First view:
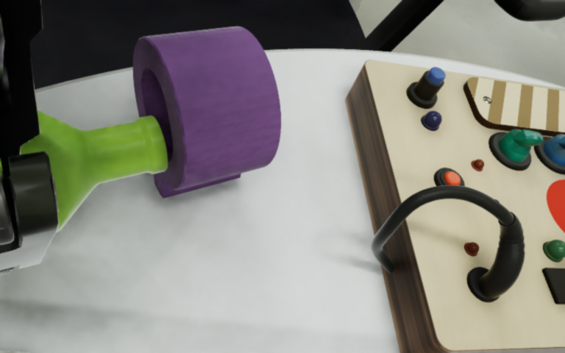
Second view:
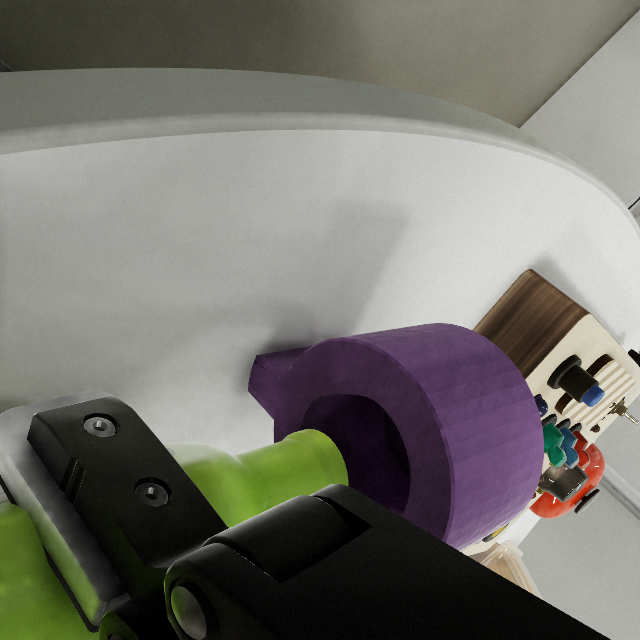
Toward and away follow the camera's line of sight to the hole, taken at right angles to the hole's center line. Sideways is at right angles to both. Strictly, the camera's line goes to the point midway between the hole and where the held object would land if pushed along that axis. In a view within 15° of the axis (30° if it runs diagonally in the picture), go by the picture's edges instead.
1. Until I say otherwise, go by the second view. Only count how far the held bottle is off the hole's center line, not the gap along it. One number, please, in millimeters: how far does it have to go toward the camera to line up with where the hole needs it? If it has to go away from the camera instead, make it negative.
+10.0 mm
